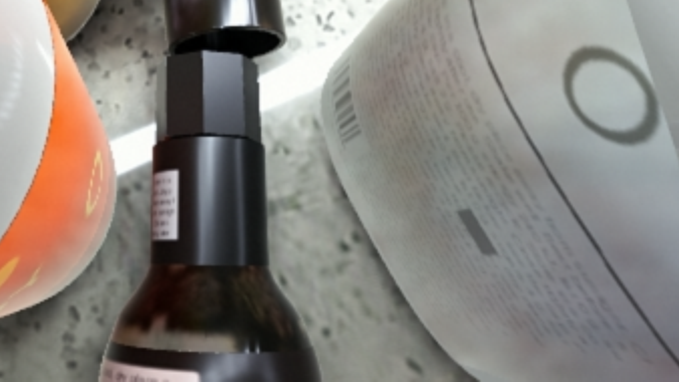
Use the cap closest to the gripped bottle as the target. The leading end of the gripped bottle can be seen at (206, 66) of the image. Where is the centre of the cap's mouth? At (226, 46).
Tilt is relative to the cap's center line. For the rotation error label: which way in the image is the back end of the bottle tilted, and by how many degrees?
Left, 4.7°
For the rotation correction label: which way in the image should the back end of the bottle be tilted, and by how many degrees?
Right, 4.7°
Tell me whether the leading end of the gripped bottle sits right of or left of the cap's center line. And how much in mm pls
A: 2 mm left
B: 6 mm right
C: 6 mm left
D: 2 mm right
C
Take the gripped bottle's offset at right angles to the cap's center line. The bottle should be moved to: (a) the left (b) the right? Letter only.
b
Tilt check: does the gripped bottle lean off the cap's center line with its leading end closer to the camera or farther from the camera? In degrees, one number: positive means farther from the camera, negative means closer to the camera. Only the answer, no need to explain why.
1.9
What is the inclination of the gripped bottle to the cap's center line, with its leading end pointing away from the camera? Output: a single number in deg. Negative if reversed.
1.9
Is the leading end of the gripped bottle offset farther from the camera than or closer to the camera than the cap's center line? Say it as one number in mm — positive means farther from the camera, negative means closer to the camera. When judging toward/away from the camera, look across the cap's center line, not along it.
2
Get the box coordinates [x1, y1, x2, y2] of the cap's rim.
[173, 29, 279, 61]
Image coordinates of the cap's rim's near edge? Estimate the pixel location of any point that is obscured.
(225, 30)
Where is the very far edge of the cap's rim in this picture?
(227, 60)
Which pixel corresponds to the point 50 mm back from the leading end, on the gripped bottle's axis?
(209, 257)
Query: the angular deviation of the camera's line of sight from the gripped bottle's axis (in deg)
73.3°
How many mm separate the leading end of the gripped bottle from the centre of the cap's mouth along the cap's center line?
5 mm
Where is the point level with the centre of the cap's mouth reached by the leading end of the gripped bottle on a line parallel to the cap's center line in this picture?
(204, 50)
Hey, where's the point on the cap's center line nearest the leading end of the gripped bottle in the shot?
(228, 62)
